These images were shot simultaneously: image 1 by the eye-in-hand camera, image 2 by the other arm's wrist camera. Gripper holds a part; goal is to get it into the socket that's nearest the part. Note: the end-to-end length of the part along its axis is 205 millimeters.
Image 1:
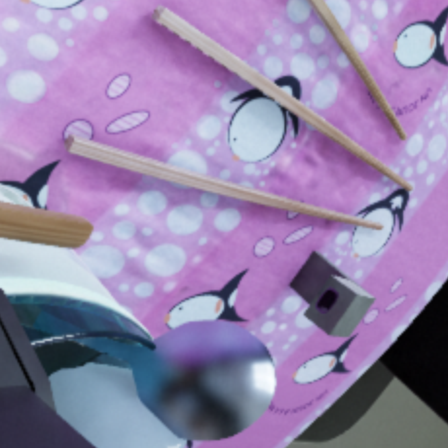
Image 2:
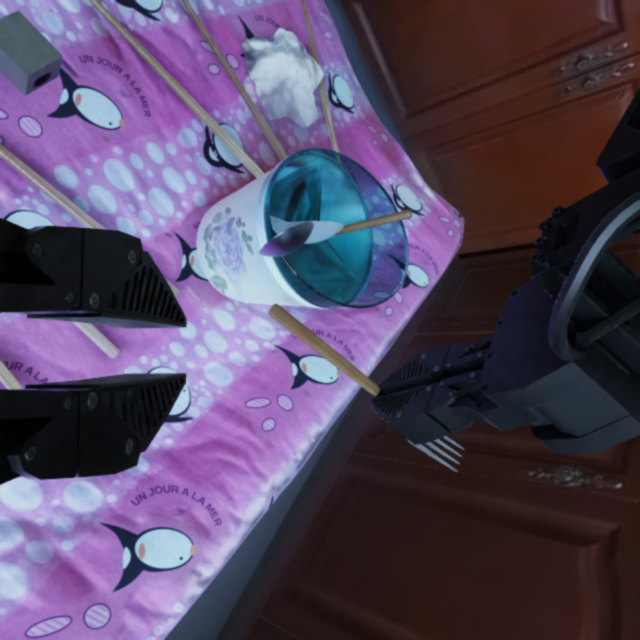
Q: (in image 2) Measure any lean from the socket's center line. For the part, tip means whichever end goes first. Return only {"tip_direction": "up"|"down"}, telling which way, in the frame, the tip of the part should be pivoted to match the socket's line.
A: {"tip_direction": "up"}

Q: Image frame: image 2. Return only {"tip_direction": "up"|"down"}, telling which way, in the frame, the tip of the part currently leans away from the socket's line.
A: {"tip_direction": "down"}

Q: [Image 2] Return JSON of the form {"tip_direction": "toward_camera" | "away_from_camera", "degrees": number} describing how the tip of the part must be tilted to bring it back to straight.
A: {"tip_direction": "toward_camera", "degrees": 5.4}

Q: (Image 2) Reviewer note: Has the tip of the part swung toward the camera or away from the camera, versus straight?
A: The tip has swung 5.4° away from the camera.

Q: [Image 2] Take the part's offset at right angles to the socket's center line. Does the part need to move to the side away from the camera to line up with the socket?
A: Yes

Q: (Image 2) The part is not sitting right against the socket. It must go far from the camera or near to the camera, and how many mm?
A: Far from the camera, by 2 mm.
